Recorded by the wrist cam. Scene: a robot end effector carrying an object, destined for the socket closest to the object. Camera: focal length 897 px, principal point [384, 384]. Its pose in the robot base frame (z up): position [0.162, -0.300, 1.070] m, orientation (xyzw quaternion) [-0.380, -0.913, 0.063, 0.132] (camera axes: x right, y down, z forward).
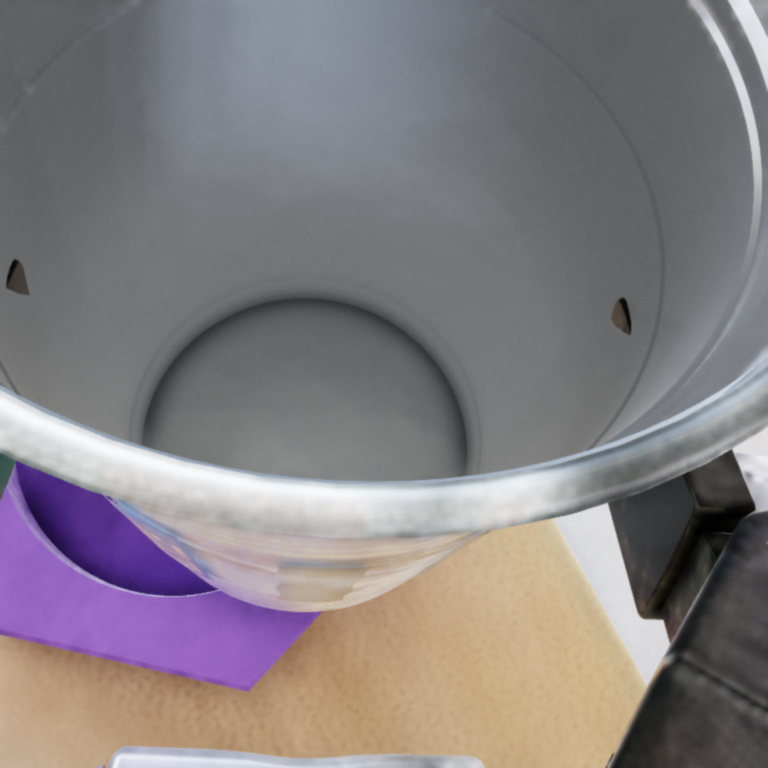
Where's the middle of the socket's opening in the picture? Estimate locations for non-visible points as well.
[179, 420]
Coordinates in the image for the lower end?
[307, 444]
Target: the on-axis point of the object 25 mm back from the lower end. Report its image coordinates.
[311, 397]
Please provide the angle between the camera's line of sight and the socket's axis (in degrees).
10
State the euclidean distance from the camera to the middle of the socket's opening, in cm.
19.2 cm
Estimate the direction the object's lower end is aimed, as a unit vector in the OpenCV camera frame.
[-0.11, 0.39, 0.91]
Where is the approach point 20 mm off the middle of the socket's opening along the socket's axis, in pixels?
[177, 401]
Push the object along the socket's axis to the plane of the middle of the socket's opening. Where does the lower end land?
[302, 451]
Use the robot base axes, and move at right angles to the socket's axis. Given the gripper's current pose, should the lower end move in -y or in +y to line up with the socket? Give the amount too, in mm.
22.7 mm -y
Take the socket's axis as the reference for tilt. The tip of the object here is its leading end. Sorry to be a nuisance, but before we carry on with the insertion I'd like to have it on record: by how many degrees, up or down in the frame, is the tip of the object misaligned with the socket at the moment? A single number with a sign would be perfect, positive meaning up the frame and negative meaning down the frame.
-11°
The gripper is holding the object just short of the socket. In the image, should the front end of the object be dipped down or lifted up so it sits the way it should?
up
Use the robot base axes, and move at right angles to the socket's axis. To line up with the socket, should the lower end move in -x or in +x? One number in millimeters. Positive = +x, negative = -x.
13.6
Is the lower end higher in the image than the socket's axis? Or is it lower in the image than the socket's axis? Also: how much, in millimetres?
5.7 mm lower
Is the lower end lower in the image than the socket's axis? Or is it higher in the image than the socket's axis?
lower
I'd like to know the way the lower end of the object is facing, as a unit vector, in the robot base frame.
[0.08, 0.19, -0.98]
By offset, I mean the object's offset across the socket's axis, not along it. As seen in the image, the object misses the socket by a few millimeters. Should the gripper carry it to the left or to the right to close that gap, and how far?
To the left, 25.8 mm
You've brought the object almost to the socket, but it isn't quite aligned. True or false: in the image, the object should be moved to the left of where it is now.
True
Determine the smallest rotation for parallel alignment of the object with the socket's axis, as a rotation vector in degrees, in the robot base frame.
[-11, 4, 0]
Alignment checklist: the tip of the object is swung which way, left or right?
right
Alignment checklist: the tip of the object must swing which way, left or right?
left
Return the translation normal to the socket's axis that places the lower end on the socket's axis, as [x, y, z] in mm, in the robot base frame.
[13.6, -22.7, 0.0]
